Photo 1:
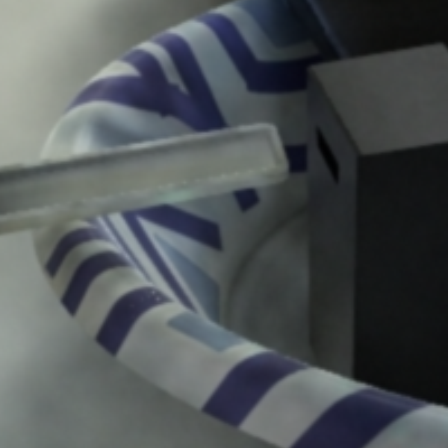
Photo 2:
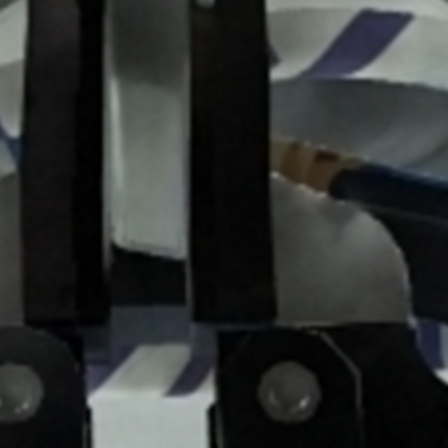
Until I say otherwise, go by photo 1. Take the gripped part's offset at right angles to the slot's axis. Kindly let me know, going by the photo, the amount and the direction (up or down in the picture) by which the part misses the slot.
Up, 1.4 mm
